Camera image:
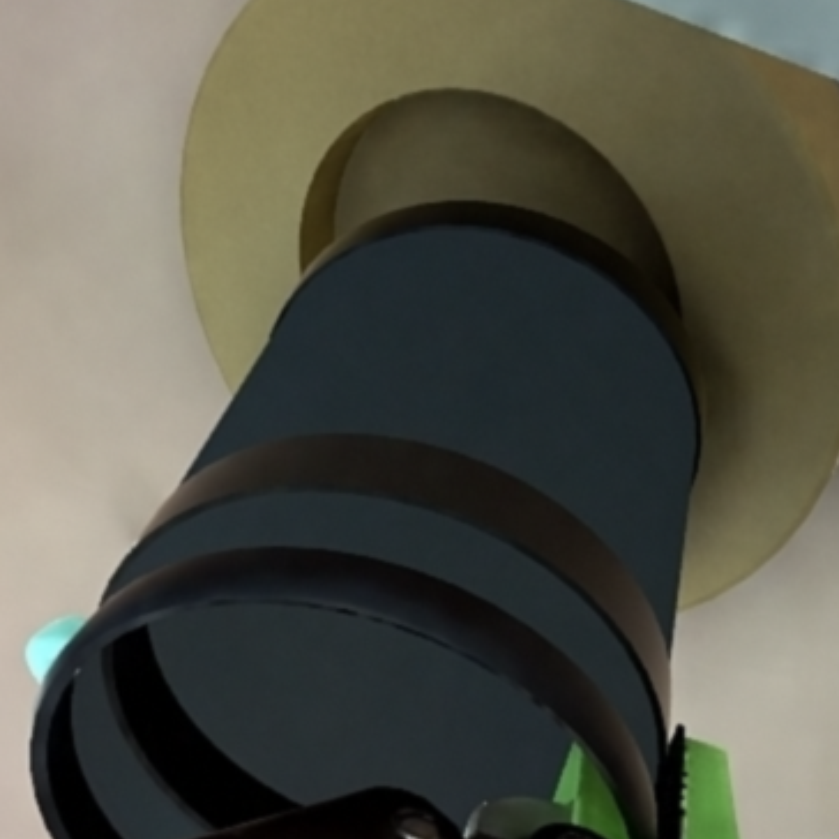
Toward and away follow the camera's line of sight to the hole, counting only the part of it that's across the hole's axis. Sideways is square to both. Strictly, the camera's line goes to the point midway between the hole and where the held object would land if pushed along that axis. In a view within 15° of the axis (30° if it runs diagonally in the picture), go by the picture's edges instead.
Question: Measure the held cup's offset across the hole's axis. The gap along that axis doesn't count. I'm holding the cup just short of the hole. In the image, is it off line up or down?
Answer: down
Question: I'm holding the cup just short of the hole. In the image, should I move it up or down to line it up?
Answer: up
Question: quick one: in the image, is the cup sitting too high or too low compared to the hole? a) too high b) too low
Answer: b
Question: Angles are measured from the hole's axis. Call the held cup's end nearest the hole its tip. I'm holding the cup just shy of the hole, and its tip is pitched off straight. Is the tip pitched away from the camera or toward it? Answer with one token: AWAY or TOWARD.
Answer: AWAY
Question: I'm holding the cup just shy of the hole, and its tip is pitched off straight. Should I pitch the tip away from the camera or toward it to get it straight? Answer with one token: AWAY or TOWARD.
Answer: TOWARD
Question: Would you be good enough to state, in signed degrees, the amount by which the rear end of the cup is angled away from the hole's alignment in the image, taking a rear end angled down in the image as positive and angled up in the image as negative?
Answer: +16°
